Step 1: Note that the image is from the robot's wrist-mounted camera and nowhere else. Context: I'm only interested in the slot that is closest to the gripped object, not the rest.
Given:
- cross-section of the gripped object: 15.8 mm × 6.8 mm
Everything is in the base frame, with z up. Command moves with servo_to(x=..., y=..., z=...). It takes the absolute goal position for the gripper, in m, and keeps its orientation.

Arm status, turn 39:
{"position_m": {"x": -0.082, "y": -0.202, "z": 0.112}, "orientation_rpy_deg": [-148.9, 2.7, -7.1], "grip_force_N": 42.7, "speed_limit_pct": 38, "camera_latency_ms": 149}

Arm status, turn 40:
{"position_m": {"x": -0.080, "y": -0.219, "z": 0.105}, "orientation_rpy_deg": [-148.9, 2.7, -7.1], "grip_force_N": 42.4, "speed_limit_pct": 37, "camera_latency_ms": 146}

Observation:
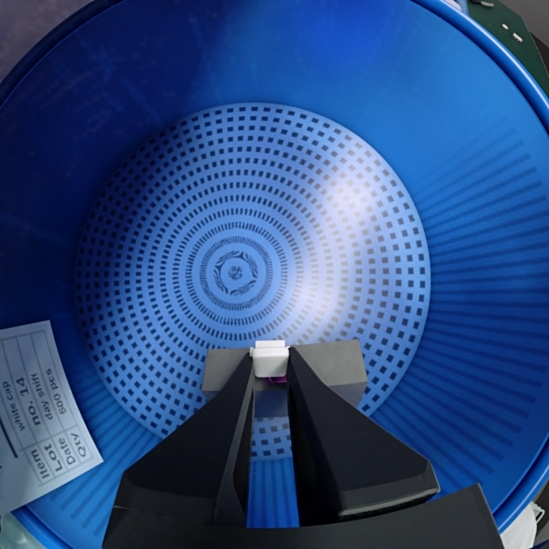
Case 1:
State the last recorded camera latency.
146 ms
